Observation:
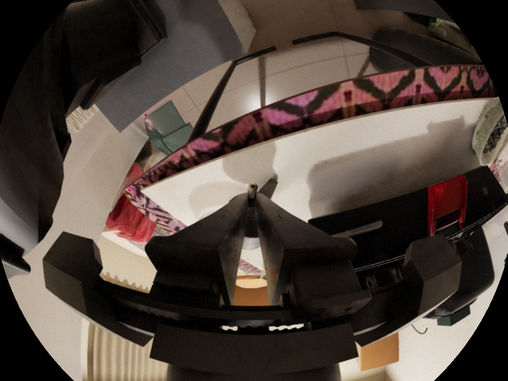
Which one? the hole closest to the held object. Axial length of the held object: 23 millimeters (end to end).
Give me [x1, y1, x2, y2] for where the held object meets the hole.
[180, 140, 280, 240]
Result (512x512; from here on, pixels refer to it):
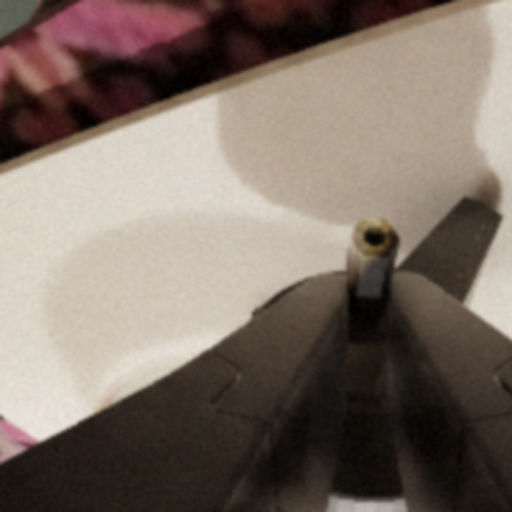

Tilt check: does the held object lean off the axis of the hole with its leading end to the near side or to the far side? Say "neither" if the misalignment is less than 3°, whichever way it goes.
Far side

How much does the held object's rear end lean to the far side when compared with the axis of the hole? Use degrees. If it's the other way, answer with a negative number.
-9

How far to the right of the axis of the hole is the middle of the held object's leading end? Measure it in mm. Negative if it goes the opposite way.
-2.6

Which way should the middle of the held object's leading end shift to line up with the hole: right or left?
Right

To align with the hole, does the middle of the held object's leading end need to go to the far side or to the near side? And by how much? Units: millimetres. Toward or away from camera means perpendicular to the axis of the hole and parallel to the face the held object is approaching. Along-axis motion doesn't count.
5.9 mm to the near side

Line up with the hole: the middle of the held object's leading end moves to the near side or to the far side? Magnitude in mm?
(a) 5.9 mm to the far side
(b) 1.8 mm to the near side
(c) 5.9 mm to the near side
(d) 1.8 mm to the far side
c
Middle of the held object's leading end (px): (362, 317)
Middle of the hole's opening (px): (367, 375)
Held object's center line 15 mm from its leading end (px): (370, 267)
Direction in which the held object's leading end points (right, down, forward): [-0.08, 0.49, 0.87]
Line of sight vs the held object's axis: 26°
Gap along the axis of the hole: 6.0 mm
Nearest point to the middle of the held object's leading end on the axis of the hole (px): (372, 354)
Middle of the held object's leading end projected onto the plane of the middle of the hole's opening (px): (357, 339)
